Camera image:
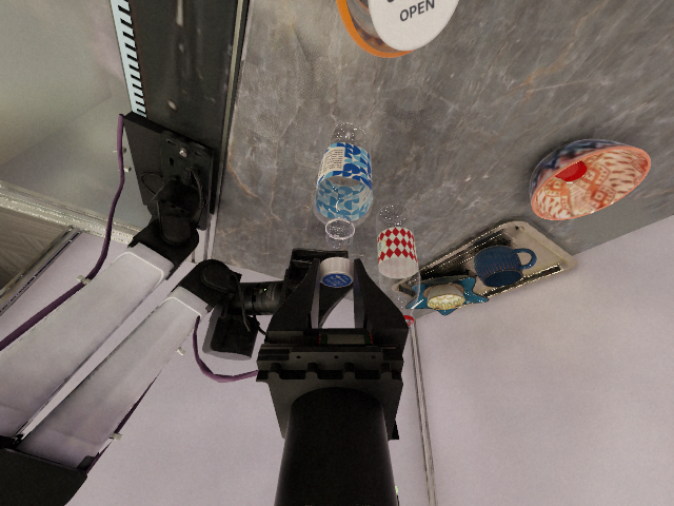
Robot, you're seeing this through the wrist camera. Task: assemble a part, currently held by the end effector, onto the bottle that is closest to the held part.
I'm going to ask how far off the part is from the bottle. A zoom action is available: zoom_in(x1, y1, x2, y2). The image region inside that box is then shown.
zoom_in(300, 210, 410, 320)
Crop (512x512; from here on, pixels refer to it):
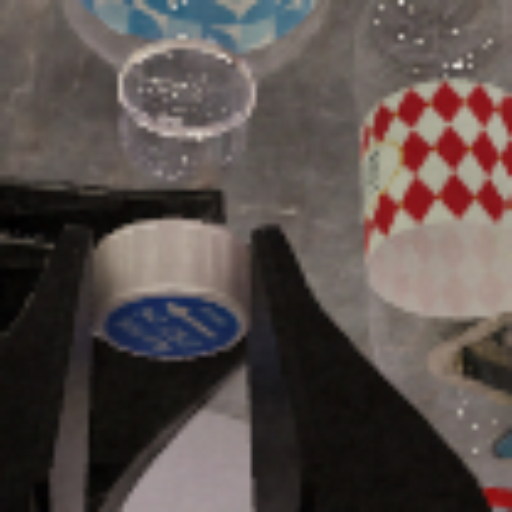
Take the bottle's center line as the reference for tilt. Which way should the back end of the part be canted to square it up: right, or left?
It should be canted left.
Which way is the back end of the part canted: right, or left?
It's canted right.
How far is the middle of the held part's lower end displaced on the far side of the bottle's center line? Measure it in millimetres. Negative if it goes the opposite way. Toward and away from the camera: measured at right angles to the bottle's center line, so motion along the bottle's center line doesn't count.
-0.1
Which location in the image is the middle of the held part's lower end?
[172, 259]
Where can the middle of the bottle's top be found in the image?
[181, 148]
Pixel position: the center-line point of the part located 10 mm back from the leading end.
[172, 305]
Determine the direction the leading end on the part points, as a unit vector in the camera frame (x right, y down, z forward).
[0.00, -0.83, 0.55]
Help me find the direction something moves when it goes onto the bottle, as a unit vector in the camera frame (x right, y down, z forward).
[0.07, -0.80, 0.60]
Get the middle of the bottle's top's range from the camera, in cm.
22.6 cm
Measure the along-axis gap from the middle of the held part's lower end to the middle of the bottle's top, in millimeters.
28.3 mm
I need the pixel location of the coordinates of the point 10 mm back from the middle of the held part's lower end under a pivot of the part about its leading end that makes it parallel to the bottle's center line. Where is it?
[168, 303]
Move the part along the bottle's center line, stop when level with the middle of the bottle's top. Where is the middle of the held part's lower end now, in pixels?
[182, 147]
